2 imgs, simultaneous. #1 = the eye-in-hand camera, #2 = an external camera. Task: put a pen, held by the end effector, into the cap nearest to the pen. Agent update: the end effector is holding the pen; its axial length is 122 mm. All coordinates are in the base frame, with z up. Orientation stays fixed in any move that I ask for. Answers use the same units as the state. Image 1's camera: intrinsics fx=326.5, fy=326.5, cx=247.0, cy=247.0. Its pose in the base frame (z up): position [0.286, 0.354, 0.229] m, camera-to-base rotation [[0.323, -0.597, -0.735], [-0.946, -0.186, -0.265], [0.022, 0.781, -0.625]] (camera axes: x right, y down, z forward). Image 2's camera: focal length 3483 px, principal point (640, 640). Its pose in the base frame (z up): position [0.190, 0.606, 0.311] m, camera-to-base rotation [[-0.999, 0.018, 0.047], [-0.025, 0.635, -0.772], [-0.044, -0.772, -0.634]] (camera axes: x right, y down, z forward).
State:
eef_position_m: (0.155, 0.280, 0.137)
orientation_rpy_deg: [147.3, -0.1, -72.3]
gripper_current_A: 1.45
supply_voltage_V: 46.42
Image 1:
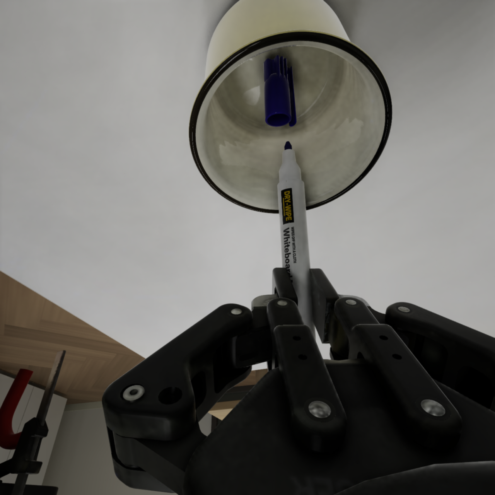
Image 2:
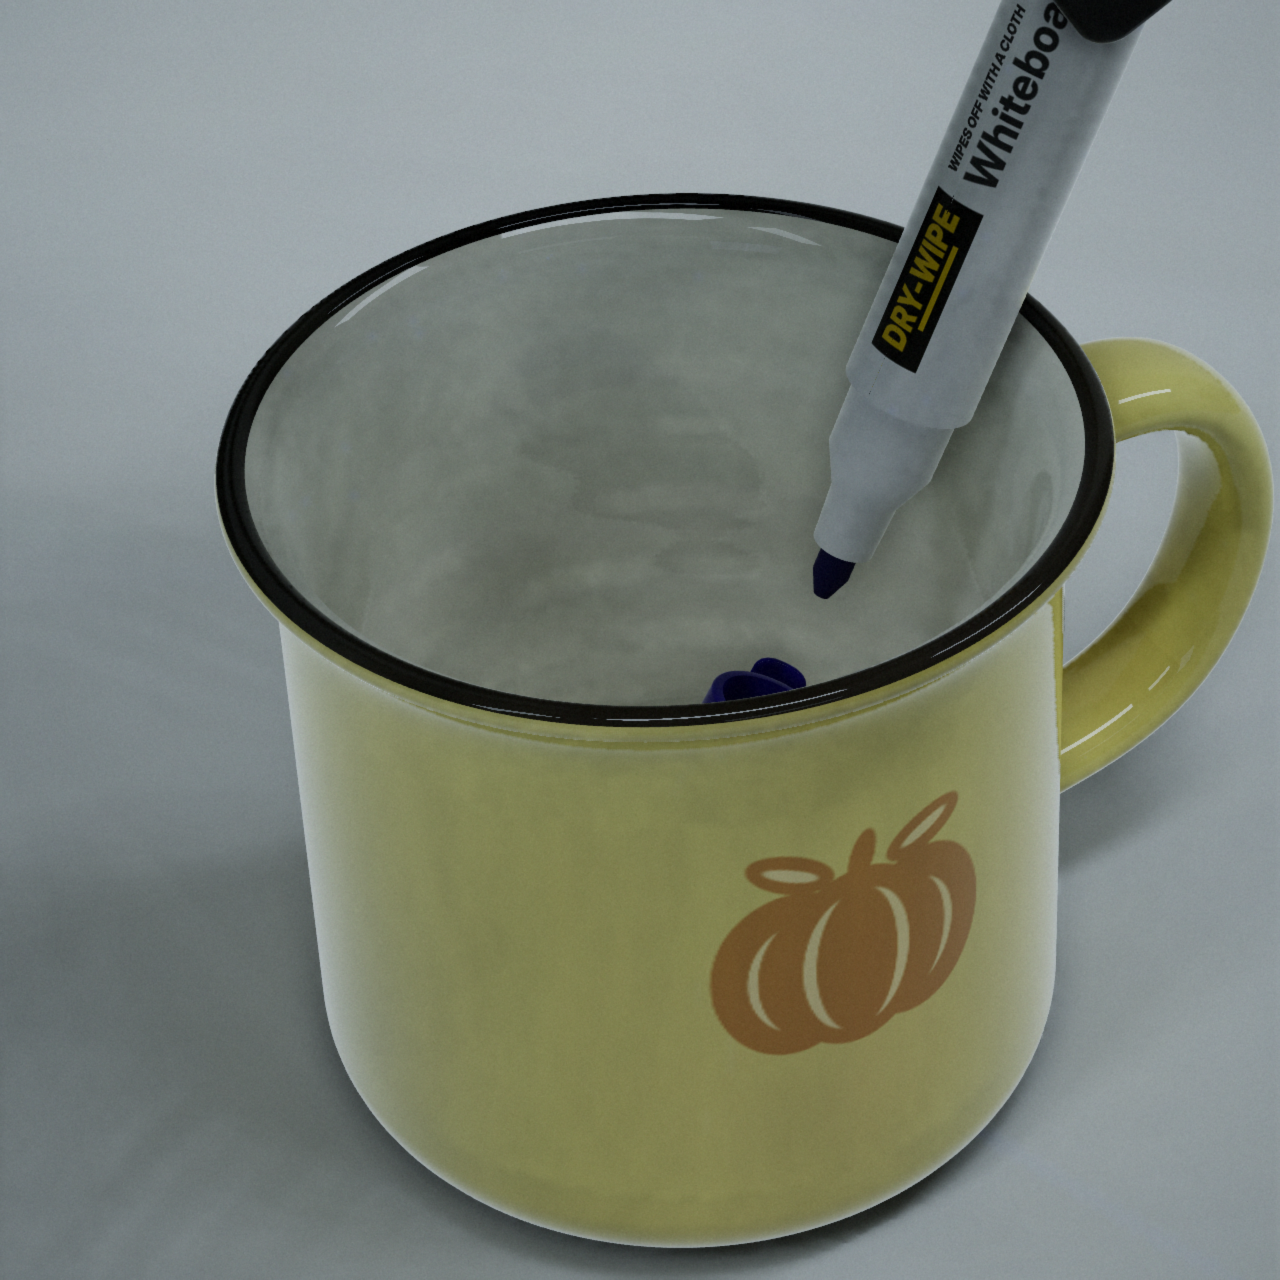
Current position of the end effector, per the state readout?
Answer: (0.155, 0.280, 0.137)
